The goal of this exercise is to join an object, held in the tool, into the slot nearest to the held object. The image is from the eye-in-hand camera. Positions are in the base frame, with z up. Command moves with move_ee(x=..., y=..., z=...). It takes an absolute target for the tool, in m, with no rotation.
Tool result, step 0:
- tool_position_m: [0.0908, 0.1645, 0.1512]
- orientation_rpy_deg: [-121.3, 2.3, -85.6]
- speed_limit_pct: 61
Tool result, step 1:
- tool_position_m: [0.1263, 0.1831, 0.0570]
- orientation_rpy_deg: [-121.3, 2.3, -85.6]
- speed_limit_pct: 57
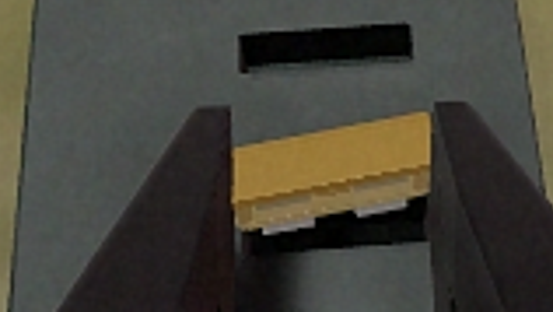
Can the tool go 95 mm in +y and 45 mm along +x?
move_ee(x=0.1713, y=0.2781, z=0.0570)
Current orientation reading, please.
[-121.3, 2.3, -85.6]
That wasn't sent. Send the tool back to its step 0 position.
move_ee(x=0.0908, y=0.1645, z=0.1512)
